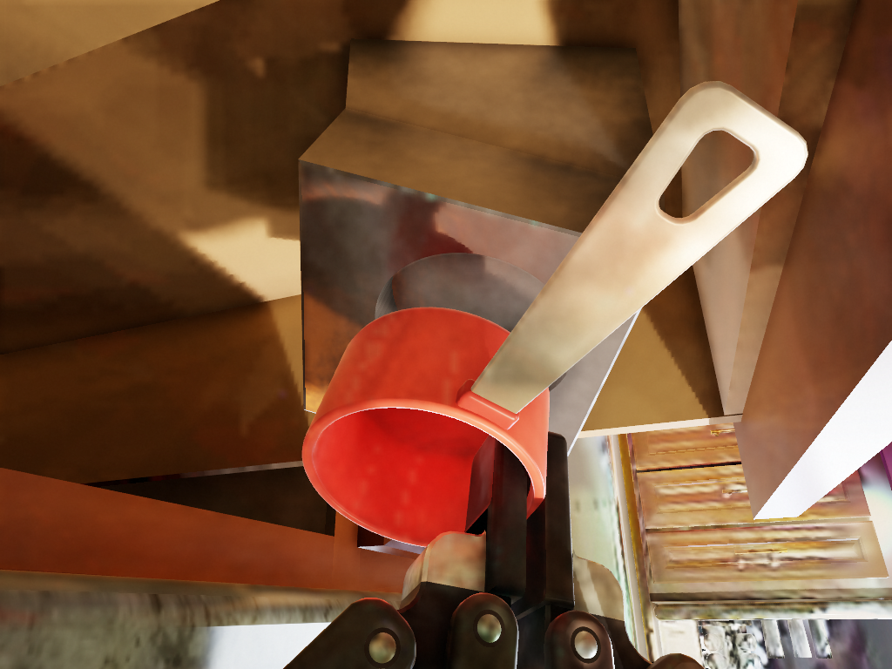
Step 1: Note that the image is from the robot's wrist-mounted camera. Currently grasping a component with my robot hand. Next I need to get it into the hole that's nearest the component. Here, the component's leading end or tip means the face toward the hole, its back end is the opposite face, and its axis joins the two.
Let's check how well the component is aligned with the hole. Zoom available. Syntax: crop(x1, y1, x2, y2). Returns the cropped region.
crop(180, 130, 610, 560)
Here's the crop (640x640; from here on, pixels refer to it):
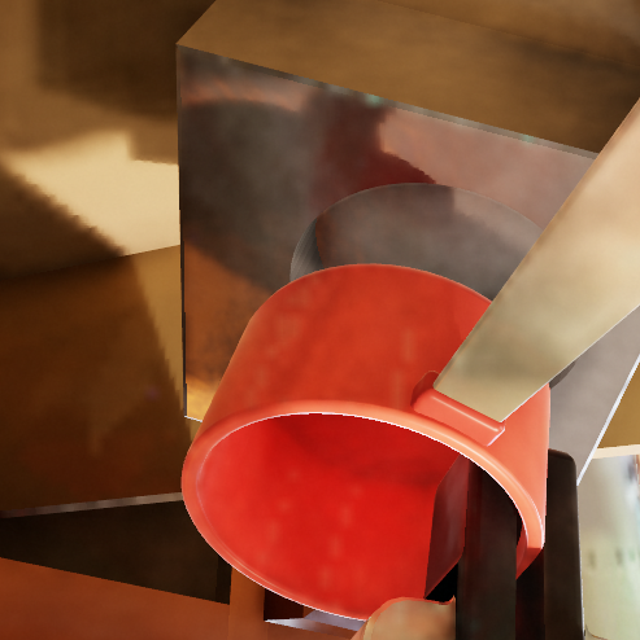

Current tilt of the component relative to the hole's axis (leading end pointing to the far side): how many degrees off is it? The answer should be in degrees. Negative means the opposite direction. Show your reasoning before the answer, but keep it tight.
If it were straight, the component would be seen about 48° from end-on
It's seen about 47° from end-on
Its back end leans 48 - 47 = 1° to the near side, so its leading end points to the far side
Answer: 1

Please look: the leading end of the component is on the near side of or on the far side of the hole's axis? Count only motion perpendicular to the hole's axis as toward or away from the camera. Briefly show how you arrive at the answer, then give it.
Leading end at (395, 374), hole at (434, 310)
Gap along the axis ≈ 22.6 mm
Pushed straight in, it lands at (423, 288)
Its miss has a component of 16.9 px to the near side
Scale that way ≈ 3.91 px/mm
Offset = 16.9 / 3.91 = 4.3 mm
Answer: near side

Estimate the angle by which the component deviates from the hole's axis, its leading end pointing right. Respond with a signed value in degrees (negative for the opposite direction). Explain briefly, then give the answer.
Leading end at (395, 374)
30 mm back along its center line: (358, 522)
If it were straight, that would be at (347, 520)
The difference has a component of 11.8 px right
At about 6.94 px/mm, that's 11.8 / 6.94 = 1.7 mm
Its back end leans asin(1.7 / 30) = 3° that way, so its leading end points left
Answer: -3

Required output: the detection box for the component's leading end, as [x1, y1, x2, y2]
[252, 258, 544, 468]

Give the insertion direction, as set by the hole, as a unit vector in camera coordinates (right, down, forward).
[0.23, -0.65, 0.72]

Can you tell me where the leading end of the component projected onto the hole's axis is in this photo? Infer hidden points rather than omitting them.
(408, 396)
